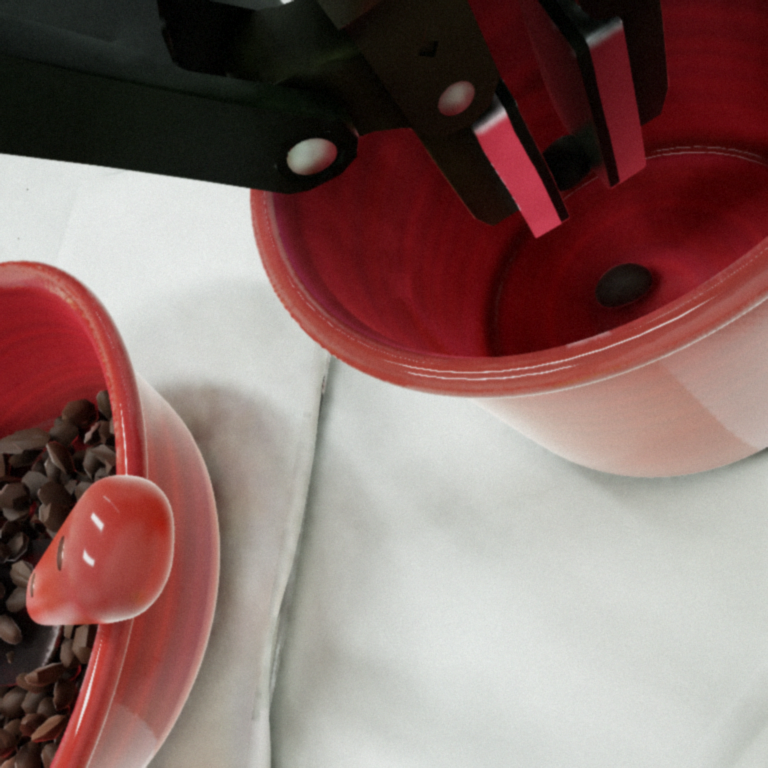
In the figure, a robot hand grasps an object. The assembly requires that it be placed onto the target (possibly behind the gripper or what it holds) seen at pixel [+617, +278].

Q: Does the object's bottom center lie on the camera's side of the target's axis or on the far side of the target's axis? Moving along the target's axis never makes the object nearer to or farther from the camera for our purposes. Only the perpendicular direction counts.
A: Far side
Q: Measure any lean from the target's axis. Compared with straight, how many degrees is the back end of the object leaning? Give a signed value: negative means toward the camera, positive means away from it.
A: -5°
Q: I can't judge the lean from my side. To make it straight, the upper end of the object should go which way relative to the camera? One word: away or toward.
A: away
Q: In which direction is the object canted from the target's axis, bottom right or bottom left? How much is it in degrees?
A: 1° left
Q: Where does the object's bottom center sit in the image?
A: [566, 169]
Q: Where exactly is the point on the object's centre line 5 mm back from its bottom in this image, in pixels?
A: [559, 154]
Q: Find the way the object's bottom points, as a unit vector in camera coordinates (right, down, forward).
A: [0.47, 0.24, 0.85]
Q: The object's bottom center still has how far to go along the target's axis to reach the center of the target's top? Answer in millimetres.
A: 34 mm
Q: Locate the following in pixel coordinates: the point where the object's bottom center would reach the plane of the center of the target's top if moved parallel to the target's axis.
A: [615, 254]
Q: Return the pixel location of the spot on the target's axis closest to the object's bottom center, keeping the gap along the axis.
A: [567, 197]
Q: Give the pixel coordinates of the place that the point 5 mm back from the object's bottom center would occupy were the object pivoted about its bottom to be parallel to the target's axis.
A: [557, 153]
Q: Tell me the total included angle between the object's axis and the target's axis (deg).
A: 5
